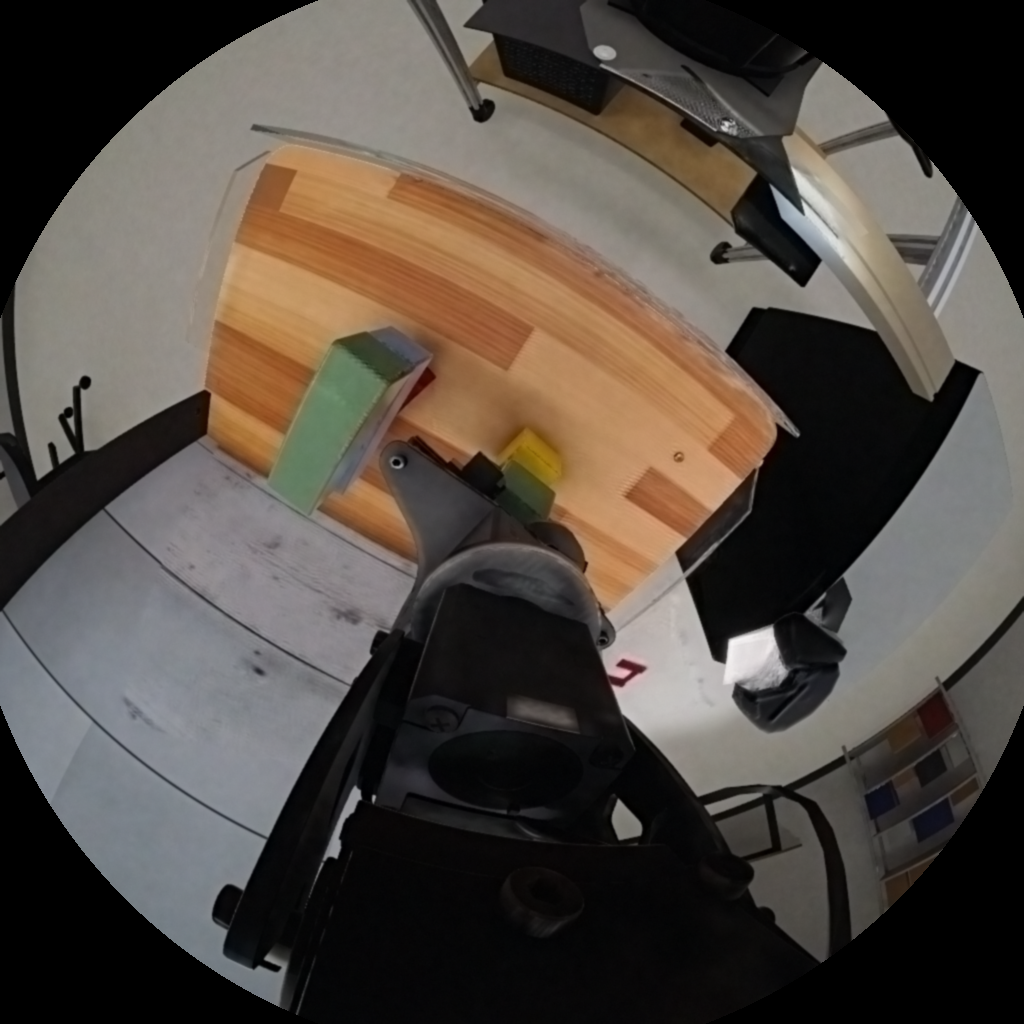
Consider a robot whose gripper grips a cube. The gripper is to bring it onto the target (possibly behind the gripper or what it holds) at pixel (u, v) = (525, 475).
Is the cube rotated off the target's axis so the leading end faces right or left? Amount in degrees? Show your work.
Leading end at (517, 494)
10 mm back along its center line: (512, 503)
If it were straight, that would be at (515, 505)
The difference has a component of 3.2 px left
At about 2.09 px/mm, that's 3.2 / 2.09 = 1.5 mm
Its rear end leans asin(1.5 / 10) = 9° that way, so its leading end points right
Answer: Right, 9°
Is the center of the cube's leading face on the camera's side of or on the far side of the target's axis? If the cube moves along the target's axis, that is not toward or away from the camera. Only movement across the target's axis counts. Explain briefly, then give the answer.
Leading end at (517, 494), target at (525, 475)
Gap along the axis ≈ 29.4 mm
Pushed straight on, it lands at (521, 468)
Its miss has a component of 6.6 px towards the camera
Scale that way ≈ 1.56 px/mm
Offset = 6.6 / 1.56 = 4.2 mm
Answer: Camera's side
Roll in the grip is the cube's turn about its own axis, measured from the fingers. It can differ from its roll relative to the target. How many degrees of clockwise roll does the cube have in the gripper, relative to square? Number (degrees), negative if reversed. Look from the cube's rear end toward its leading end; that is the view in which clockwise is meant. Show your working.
Across its leading end, its midline runs from (495, 476) to (539, 512)
Square in the fingers, that would run from (496, 475) to (537, 513)
So it's rolled about 5° counterclockwise
Answer: -5
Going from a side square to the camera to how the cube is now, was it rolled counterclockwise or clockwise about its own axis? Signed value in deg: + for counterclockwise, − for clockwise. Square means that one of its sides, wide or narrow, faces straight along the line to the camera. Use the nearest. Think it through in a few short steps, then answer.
Across its leading end, its midline runs from (495, 476) to (539, 512)
Square to the camera, that would run from (492, 481) to (542, 507)
So it's rolled about 13° clockwise
Answer: -13
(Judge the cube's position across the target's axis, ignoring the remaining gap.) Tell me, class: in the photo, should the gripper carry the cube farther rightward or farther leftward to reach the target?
It should carry it farther rightward.
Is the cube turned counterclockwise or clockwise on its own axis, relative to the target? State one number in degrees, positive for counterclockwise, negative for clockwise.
6
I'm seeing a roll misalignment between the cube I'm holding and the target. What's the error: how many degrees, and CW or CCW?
6° CCW
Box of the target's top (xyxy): [489, 442, 562, 506]
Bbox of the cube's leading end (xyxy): [479, 456, 558, 529]
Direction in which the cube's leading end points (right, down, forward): [0.24, -0.49, 0.84]
